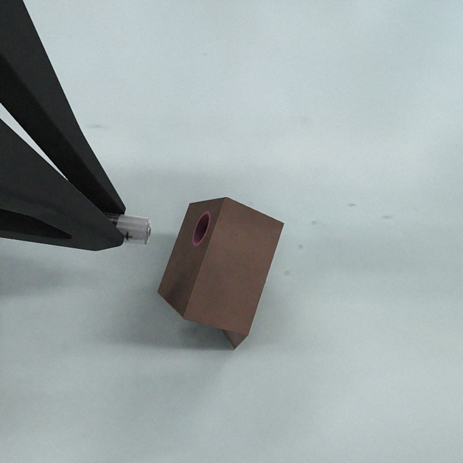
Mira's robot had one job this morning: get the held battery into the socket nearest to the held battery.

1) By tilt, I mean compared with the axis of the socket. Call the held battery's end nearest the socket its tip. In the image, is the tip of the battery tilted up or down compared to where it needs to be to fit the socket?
up

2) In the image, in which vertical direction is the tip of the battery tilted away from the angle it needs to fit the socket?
Up

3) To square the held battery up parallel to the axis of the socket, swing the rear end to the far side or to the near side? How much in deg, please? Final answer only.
19 deg to the near side

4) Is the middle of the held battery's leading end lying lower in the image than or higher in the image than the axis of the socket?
lower

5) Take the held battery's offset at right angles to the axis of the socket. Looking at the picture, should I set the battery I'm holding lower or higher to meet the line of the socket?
higher
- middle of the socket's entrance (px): (201, 228)
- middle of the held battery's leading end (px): (150, 232)
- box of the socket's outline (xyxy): [193, 213, 209, 243]
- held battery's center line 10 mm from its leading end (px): (121, 228)
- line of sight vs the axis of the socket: 71 deg
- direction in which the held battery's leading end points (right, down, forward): [0.99, 0.12, 0.10]
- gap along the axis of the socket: 18 mm
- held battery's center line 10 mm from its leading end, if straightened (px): (122, 222)
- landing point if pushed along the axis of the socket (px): (194, 248)
